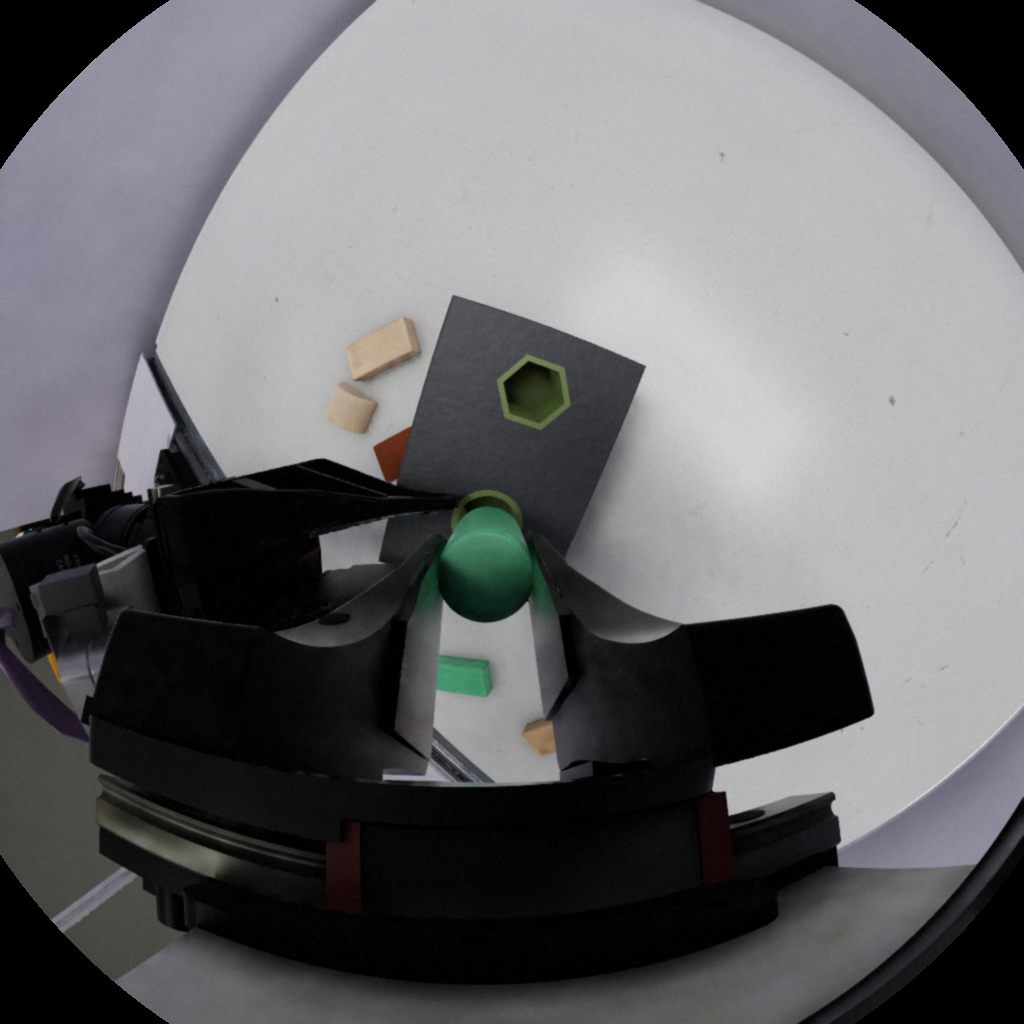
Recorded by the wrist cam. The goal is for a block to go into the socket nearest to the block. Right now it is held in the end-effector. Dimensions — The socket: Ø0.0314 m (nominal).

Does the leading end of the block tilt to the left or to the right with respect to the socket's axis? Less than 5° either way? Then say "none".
none
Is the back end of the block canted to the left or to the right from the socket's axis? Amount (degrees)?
0.6° left
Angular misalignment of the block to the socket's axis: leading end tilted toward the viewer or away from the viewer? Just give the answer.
away
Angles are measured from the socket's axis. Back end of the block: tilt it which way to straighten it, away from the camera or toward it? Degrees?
Away from the camera, 17.4°
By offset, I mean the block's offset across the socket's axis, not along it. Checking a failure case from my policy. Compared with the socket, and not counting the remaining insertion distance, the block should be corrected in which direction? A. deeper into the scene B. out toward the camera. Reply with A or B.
A
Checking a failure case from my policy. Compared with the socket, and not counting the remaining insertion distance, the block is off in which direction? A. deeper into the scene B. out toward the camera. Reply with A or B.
B
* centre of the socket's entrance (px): [486, 523]
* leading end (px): [487, 540]
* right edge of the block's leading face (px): [522, 540]
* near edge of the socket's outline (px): [487, 495]
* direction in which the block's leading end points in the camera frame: [-0.05, -0.11, 0.99]
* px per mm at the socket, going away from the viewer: 1.7
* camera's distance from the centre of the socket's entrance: 22.2 cm
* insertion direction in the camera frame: [-0.05, -0.41, 0.91]
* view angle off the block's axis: 10.4°
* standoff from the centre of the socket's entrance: 34 mm
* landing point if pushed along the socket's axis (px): [487, 509]
